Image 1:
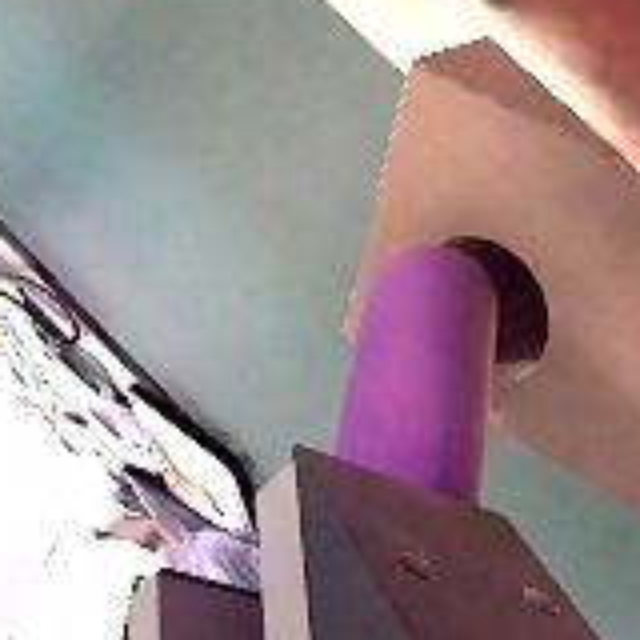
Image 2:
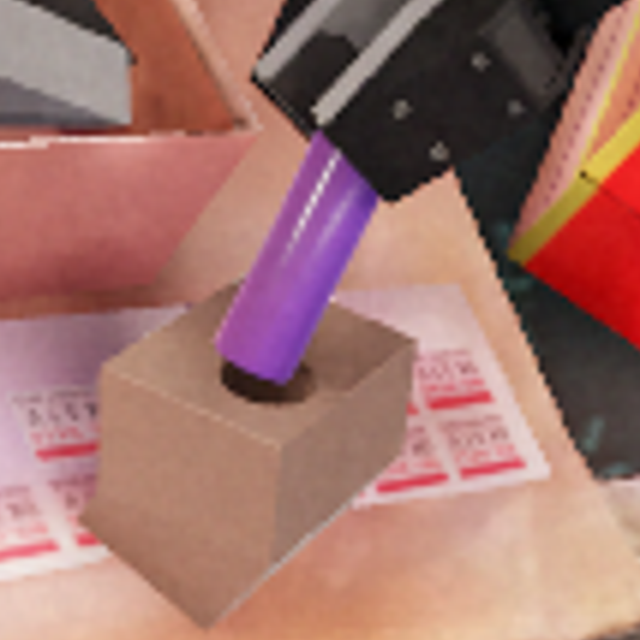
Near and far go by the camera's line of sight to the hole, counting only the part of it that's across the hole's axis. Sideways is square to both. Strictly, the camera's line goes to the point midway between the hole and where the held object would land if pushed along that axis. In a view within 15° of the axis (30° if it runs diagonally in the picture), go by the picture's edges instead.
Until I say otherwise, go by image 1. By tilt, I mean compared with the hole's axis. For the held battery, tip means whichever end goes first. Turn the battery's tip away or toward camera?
toward
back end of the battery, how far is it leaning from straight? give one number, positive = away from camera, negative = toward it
-11°
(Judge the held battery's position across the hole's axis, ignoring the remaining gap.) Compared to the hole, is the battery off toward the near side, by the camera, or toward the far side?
Toward the far side, 1.3 mm.
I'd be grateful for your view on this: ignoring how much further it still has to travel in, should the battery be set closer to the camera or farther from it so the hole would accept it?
closer
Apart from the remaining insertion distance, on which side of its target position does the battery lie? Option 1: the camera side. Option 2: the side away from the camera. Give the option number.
2
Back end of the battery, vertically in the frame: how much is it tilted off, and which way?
28°, down
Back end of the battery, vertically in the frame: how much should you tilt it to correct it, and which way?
28°, up
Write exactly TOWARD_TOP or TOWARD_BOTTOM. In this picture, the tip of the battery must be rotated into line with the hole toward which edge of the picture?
TOWARD_BOTTOM
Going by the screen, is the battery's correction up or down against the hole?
The correction is down on the screen.
